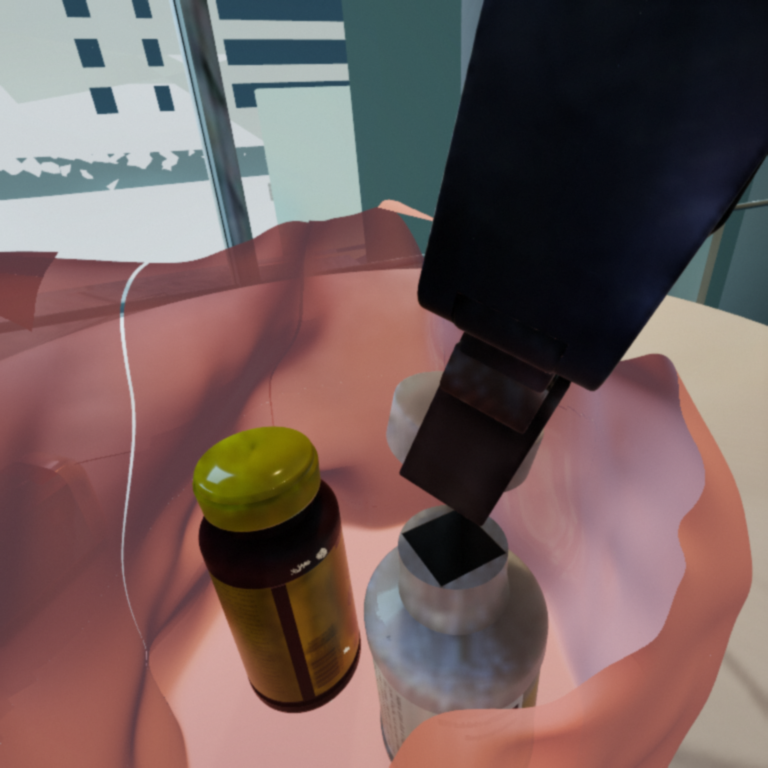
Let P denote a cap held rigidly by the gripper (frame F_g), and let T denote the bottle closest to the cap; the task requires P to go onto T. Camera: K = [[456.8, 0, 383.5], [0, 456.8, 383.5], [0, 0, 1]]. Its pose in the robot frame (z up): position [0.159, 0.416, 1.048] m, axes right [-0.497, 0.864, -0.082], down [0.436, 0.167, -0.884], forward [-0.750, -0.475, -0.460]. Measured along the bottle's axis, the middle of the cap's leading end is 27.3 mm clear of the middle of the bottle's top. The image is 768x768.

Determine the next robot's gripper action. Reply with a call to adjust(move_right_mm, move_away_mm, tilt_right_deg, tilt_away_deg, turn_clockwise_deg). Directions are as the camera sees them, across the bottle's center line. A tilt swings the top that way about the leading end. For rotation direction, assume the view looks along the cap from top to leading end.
adjust(-1.8, -8.8, -14, -1, 0)
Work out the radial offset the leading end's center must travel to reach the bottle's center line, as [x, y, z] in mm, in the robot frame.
[8.8, 1.7, 0.0]
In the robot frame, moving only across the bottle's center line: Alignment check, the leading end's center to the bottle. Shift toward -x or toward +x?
+x
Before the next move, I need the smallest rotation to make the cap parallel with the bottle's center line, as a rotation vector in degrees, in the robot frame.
[13, 7, 0]
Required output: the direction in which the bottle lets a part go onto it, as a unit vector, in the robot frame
[0.00, 0.00, -1.00]
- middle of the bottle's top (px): (452, 542)
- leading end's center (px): (457, 444)
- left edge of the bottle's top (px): (397, 540)
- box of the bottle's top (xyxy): [397, 504, 508, 589]
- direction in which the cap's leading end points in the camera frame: [-0.16, 0.87, 0.46]
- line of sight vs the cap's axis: 57 degrees
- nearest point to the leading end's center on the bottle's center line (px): (450, 464)
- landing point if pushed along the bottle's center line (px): (458, 520)
